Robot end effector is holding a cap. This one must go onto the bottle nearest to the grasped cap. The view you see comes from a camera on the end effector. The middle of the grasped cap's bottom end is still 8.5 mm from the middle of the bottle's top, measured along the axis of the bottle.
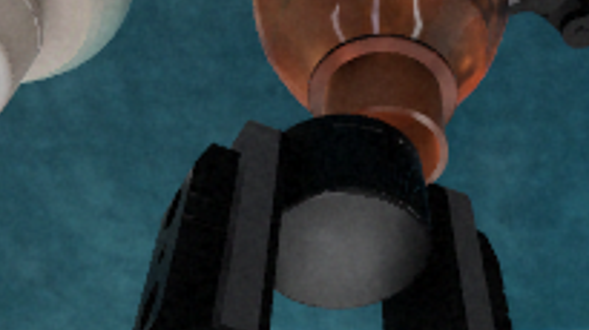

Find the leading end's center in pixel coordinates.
(340, 175)

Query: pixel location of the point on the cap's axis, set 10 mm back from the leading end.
(342, 219)

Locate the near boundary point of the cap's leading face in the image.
(340, 112)

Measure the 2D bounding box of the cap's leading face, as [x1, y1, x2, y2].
[258, 112, 422, 231]

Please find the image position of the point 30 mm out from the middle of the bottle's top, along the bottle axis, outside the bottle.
(386, 293)

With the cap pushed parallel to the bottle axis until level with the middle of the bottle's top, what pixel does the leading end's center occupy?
(342, 141)

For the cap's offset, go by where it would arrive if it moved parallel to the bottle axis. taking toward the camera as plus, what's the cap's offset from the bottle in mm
+3 mm

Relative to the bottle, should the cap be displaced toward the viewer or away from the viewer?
Away from the viewer

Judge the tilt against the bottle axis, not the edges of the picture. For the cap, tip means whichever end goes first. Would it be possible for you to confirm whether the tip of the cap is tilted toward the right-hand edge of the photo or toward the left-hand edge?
It is tilted toward the left-hand edge.

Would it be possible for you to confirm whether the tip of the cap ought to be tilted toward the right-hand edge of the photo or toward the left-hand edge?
It ought to be tilted toward the right-hand edge.
